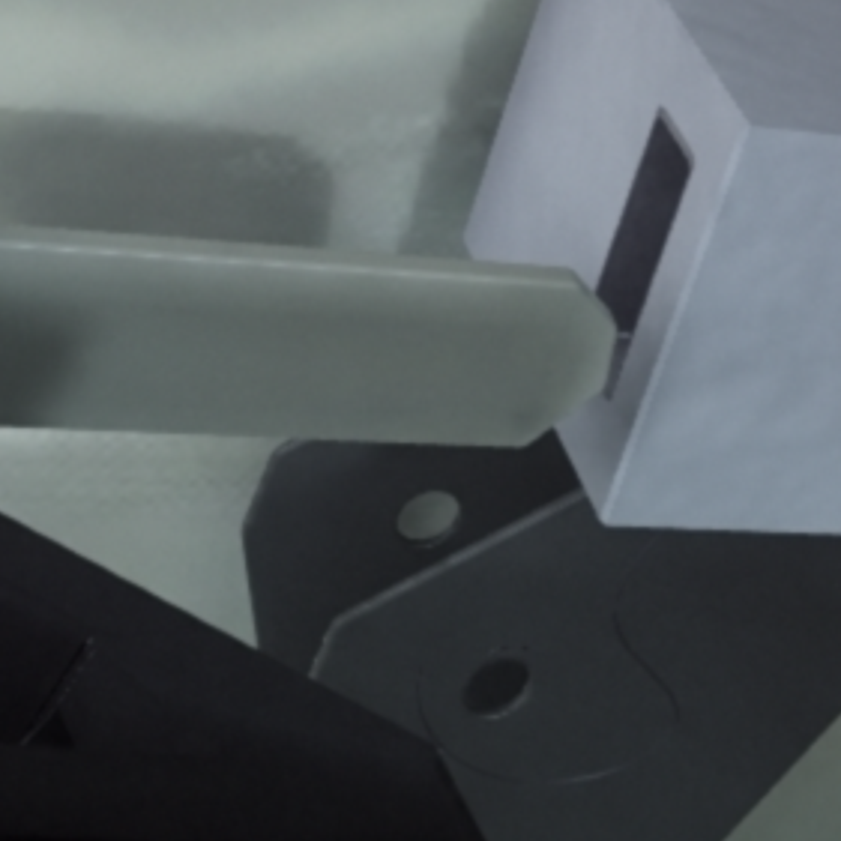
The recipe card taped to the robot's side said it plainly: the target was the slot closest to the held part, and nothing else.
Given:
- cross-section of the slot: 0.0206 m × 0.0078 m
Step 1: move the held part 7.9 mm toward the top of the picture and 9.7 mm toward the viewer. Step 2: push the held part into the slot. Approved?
No. That move goes the wrong way. Tilt the held part's rear end 2° away from the viewer, pivoting on its leading end. Twist it 4° anticlockwise, as seen from its rear end. Shift the held part 7.9 mm toward the top of the picture and 9.7 mm away from the viewer. Then guide it straight in.
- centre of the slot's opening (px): (634, 253)
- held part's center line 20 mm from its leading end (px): (352, 342)
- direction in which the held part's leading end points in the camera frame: [0.85, 0.14, 0.50]
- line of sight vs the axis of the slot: 65°
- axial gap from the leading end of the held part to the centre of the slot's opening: 5.7 mm
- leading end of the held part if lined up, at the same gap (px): (566, 247)
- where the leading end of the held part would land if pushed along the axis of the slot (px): (680, 363)
